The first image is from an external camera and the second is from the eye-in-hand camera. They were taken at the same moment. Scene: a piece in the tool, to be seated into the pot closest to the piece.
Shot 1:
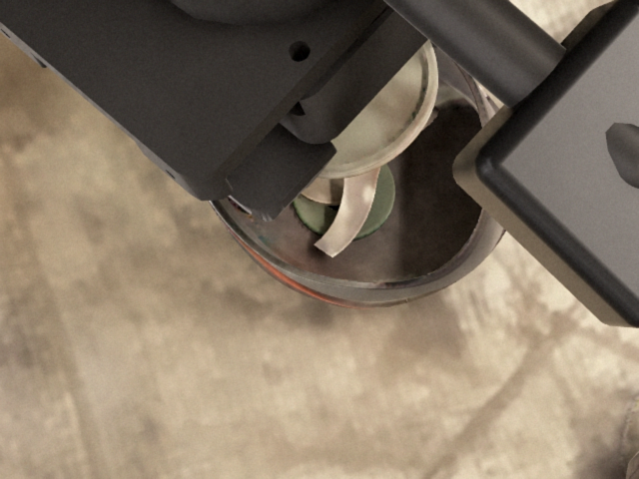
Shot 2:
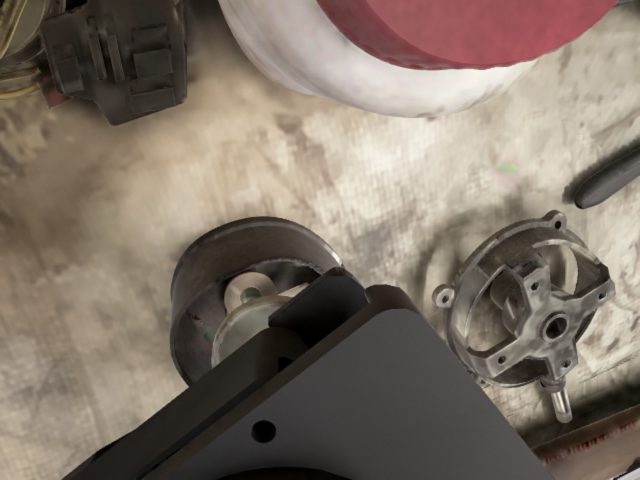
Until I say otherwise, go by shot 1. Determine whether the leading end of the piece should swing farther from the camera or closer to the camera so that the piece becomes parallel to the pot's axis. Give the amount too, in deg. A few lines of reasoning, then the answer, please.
Leading end at [341, 87]
10 mm back along its center line: [337, 73]
If it were straight, that would be at [344, 72]
The difference has a component of 2.3 px closer to the camera
At about 4.2 px/mm, that's 2.3 / 4.2 = 0.5 mm
Its back end leans asin(0.5 / 10) = 3° that way, so its leading end points farther from the camera
So: Closer, 3°
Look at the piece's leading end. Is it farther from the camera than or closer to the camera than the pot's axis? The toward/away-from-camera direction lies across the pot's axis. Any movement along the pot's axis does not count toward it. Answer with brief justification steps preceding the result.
Shot 1: leading end at [341, 87], pot at [348, 150]
Shot 2: leading end at [274, 351], pot at [267, 346]
Let g be the gap along the axis, d the offset away from shot 1's camera, and s the offset to the right in shot 1
s ≈ -4.2 mm
In shot 1 it looks 13.9 mm out along the axis: 0.31 g + 0.95 d + 0.01 s = 13.9
In shot 2 it looks 2.8 mm out along the axis: 0.52 g - 0.68 d + 0.52 s = 2.8
Solving: g = 20.2 mm, d = 8.1 mm
So: Farther
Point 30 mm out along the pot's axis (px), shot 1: [356, 110]
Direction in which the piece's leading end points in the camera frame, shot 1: [0.11, 0.23, 0.97]
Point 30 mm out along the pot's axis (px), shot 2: [284, 388]
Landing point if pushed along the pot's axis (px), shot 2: [264, 325]
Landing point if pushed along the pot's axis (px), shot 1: [336, 115]
